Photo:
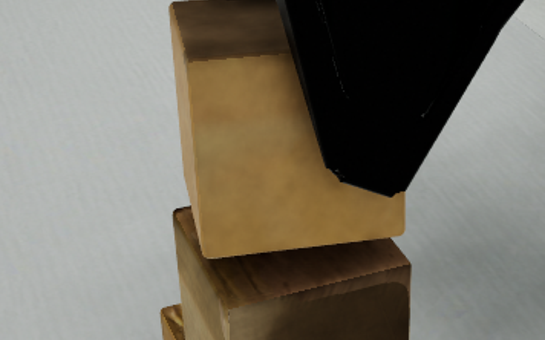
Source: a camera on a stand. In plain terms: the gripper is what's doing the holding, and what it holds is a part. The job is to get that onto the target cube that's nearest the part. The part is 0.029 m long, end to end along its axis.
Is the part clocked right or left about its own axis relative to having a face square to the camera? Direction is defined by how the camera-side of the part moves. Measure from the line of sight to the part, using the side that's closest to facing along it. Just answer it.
Right
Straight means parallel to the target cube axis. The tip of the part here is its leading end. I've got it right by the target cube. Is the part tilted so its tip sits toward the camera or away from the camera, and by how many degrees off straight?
Tip toward the camera, 7°
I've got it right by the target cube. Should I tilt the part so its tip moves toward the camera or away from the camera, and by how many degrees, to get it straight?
Tip away from the camera, 7°
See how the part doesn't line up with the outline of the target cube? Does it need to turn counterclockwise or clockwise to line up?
counterclockwise
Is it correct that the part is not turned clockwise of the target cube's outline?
No
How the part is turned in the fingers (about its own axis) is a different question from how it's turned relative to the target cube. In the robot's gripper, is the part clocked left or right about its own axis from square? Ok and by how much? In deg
11 degrees left
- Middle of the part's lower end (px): (289, 206)
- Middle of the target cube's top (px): (287, 233)
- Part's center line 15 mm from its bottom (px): (284, 113)
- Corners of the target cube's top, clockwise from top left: (168, 207), (339, 169), (415, 261), (225, 309)
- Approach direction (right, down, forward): [0.01, 0.83, 0.55]
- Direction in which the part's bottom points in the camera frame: [0.02, 0.89, 0.45]
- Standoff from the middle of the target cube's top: 4.7 mm
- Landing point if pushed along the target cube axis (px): (290, 233)
